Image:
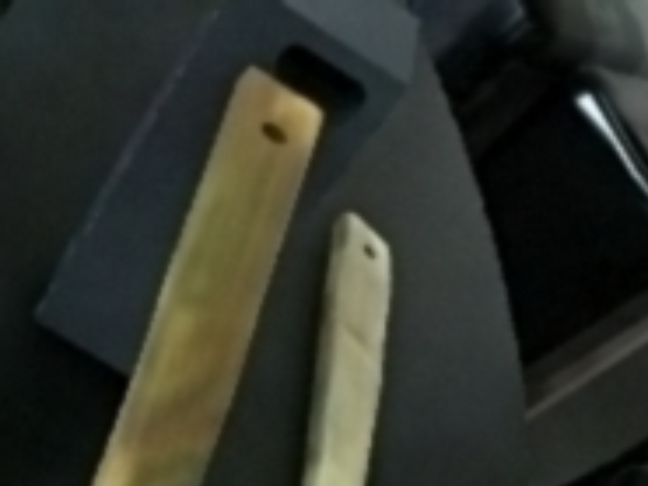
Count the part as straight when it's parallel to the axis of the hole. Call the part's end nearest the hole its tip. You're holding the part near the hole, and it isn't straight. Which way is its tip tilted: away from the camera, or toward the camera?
toward

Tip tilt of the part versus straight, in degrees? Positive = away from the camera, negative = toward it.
-4°

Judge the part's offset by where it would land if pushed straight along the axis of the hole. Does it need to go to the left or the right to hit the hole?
right

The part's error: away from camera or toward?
Toward the camera.
